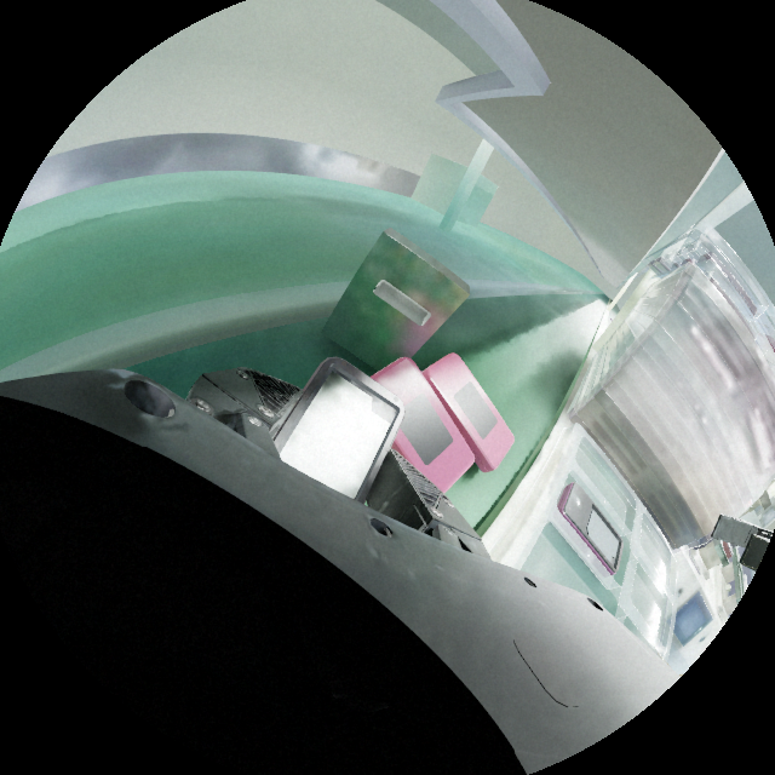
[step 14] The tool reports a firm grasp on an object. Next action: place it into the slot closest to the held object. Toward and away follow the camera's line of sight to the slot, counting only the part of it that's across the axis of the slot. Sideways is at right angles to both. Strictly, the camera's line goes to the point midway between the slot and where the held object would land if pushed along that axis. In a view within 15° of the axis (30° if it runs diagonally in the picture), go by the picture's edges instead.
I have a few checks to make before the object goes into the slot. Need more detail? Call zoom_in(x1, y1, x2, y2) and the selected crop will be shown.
zoom_in(220, 140, 570, 490)
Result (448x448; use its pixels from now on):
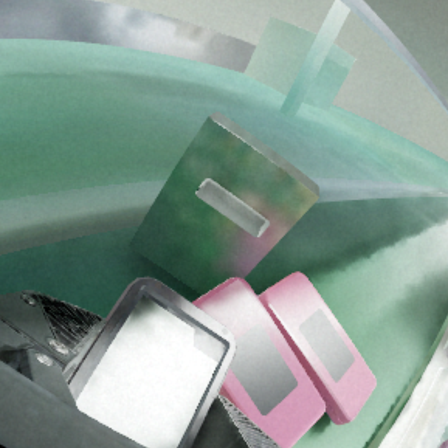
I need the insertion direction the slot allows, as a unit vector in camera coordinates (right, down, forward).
[0.24, -0.63, 0.74]
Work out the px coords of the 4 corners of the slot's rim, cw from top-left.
(206, 176), (271, 222), (257, 239), (194, 194)
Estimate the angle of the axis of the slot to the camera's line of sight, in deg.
25.3 deg
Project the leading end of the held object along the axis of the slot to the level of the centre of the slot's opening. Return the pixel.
(236, 207)
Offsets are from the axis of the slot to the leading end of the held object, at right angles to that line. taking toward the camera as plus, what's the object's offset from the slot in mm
+1.9 mm
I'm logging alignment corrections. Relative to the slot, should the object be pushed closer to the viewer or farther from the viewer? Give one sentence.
It should be pushed farther from the viewer.
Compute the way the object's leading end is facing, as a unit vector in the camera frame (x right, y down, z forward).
[0.40, -0.77, 0.50]
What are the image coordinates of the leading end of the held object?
(188, 308)
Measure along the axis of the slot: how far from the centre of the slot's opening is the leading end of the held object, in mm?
Unclear at this size: roughly 92 to 119 mm. A closer look would settle it.
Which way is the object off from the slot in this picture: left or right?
right
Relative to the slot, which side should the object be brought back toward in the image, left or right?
Left
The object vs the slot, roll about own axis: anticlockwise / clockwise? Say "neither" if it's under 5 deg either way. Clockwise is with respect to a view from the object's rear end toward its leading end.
neither
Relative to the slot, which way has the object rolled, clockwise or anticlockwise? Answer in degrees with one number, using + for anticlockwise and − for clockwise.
-1.1
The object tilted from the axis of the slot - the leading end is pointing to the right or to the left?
Right
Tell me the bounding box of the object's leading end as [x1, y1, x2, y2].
[144, 274, 232, 338]
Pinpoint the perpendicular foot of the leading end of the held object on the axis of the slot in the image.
(182, 308)
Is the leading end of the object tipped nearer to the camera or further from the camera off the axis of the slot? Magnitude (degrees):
Nearer, 18.1 deg
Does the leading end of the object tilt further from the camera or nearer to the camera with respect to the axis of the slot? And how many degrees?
Nearer, 18.1 deg
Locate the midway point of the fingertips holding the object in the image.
(145, 380)
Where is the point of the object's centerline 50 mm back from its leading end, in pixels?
(133, 407)
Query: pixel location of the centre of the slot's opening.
(232, 208)
